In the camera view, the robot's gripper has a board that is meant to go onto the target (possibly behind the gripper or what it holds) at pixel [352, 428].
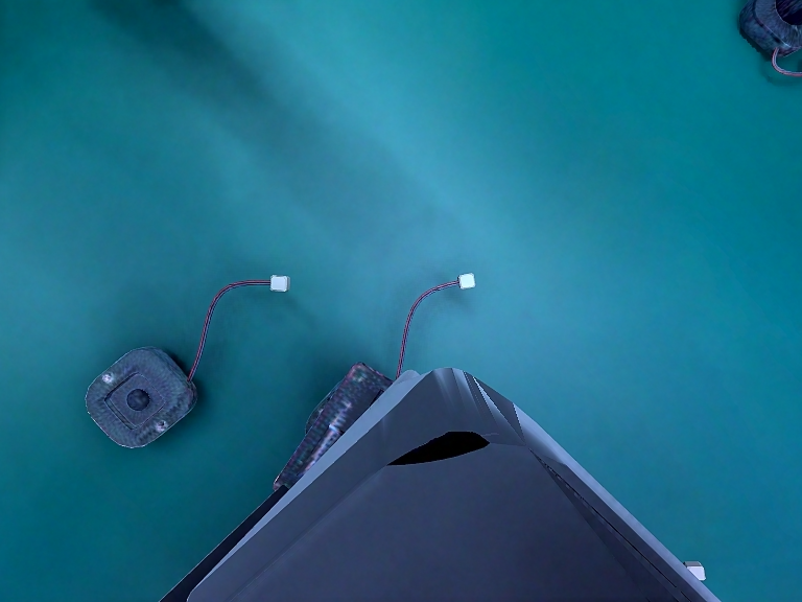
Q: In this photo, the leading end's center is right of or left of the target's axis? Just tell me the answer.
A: right
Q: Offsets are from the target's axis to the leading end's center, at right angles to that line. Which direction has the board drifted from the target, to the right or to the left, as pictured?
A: It has drifted to the right.
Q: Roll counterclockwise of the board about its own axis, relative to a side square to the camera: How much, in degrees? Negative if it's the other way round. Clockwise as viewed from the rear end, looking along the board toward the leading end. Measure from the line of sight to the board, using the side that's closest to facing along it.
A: -29.8
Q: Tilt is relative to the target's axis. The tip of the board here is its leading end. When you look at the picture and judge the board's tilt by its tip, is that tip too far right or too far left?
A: The tip is too far right.
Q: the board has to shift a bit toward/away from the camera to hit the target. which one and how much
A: away, 0.6 mm
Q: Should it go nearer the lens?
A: No
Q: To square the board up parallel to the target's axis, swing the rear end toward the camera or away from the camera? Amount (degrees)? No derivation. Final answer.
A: toward, 11.5°
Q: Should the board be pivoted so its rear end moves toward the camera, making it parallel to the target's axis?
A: yes
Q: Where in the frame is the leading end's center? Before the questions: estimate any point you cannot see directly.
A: [382, 463]
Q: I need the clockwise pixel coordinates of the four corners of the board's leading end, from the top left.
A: [357, 357], [495, 441], [405, 556], [272, 483]
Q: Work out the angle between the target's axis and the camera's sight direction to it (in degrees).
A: 18.5°
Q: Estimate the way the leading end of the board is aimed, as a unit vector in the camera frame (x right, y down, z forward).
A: [-0.01, -0.22, 0.98]
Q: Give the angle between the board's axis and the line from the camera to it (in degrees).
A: 34.3°
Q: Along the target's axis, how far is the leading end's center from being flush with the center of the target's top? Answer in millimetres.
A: 27.2 mm
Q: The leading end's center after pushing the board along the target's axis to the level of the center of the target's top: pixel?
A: [379, 425]
